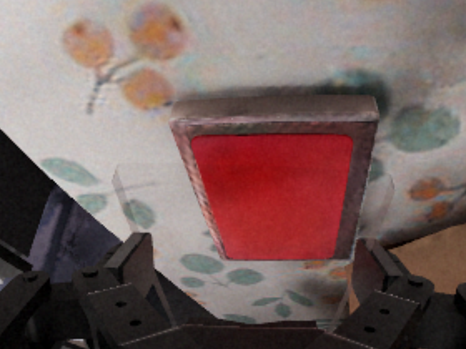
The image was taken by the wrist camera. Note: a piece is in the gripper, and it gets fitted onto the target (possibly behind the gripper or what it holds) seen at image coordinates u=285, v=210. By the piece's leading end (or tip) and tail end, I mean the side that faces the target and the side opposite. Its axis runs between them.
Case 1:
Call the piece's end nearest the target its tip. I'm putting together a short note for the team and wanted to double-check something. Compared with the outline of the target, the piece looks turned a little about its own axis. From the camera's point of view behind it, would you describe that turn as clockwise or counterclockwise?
Clockwise
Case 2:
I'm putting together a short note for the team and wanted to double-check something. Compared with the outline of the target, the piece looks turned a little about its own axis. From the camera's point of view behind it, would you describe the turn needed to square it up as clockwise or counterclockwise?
Counterclockwise
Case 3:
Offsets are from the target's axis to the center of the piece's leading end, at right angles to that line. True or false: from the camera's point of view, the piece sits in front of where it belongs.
True
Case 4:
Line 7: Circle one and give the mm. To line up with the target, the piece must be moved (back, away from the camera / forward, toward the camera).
Back, away from the camera, 15.0 mm
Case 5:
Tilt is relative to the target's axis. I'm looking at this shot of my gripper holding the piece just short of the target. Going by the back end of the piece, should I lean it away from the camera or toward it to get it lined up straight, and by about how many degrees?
Away from the camera, 5.3°
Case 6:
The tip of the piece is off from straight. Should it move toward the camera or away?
toward
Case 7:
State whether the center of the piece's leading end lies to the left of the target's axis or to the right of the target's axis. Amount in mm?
Left, 13.1 mm
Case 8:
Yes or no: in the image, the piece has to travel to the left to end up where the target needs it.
No
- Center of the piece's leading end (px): (255, 275)
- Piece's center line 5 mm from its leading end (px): (255, 285)
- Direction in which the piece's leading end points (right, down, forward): [0.04, -0.80, 0.60]
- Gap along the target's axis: 41.4 mm
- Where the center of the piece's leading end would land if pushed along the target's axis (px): (258, 192)
